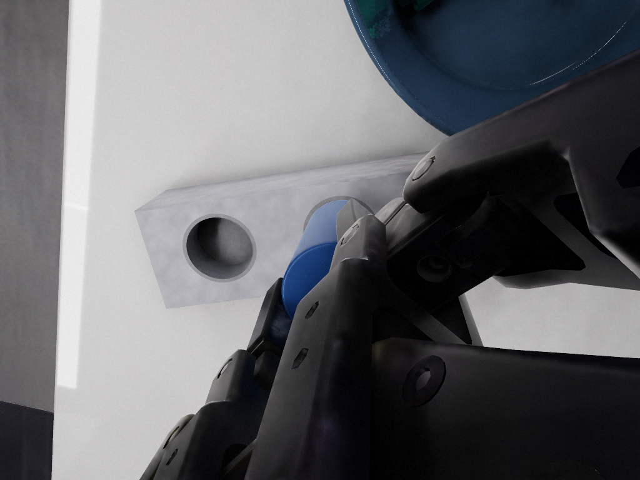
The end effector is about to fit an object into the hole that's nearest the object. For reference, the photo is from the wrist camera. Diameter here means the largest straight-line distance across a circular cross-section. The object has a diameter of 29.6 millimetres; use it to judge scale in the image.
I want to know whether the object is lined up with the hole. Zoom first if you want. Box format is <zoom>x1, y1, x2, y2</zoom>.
<zoom>250, 110, 440, 300</zoom>
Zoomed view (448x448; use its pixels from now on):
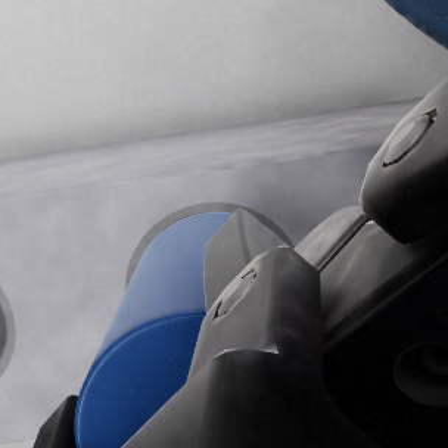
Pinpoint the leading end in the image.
(217, 294)
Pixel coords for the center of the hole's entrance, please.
(214, 289)
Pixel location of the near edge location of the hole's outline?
(208, 211)
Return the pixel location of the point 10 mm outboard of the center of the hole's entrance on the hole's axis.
(216, 307)
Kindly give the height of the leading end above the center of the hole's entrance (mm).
22 mm
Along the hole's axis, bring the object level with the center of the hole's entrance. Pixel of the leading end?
(214, 256)
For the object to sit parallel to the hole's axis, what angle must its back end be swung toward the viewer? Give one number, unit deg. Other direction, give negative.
-4.8
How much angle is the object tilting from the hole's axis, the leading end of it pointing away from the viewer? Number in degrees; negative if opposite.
4.8
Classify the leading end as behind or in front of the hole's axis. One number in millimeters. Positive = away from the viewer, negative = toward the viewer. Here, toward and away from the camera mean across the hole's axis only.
-7
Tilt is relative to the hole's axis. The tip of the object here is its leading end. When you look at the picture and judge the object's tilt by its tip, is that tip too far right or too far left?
The tip is too far right.
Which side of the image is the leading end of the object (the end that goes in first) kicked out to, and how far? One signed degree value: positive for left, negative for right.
-3.2°
